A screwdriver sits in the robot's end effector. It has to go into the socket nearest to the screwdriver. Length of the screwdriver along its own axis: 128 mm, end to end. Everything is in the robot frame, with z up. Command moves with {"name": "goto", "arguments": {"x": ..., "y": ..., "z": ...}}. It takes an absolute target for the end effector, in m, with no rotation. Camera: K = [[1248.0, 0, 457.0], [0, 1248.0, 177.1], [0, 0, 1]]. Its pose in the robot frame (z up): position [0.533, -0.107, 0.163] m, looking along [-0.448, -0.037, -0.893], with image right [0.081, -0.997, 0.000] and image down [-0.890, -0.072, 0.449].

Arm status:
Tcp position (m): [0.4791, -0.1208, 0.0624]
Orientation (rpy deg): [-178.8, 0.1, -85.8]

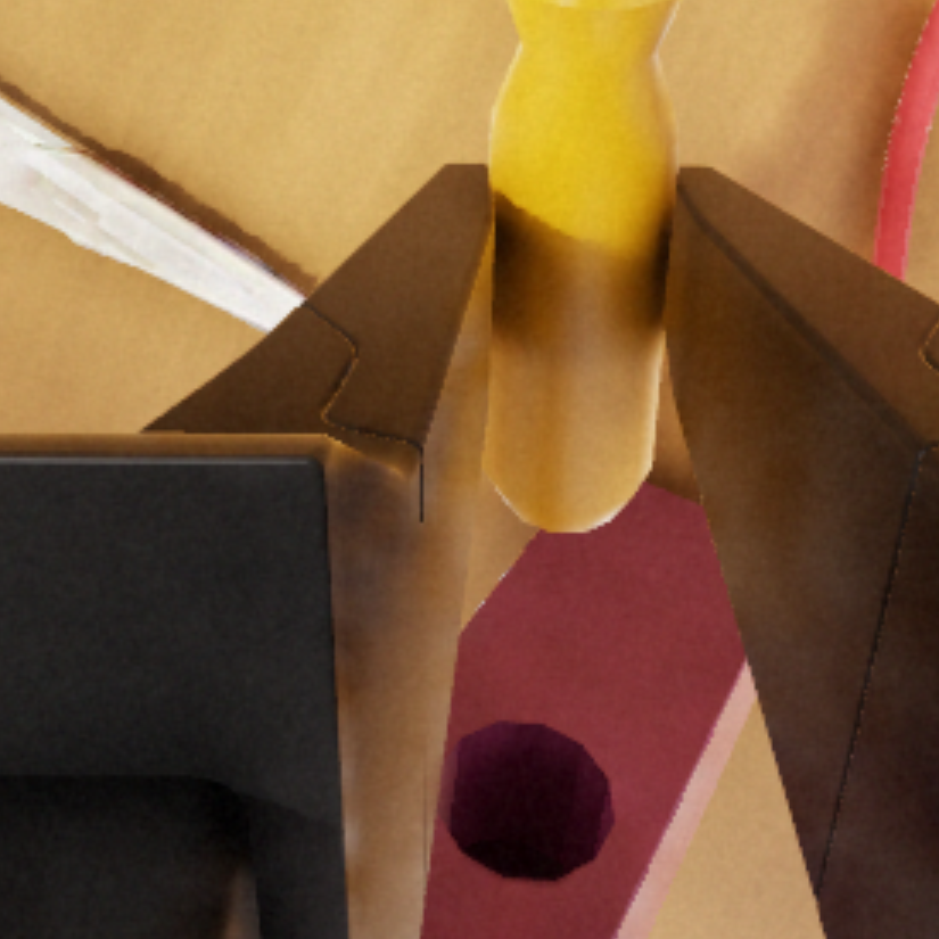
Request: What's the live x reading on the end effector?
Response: 0.4791 m

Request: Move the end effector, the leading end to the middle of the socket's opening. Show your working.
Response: Now at [0.4791, -0.1208, 0.0624]
Move by [-0.0343, 0.0005, 0.0078]
x: 0.4791 - 0.0343 = 0.4448
y: -0.1208 + 0.0005 = -0.1203
z: 0.0624 + 0.0078 = 0.0702
So: {"name": "goto", "arguments": {"x": 0.4448, "y": -0.1203, "z": 0.0702}}

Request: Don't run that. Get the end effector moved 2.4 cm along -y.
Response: {"name": "goto", "arguments": {"x": 0.4791, "y": -0.1448, "z": 0.0624}}
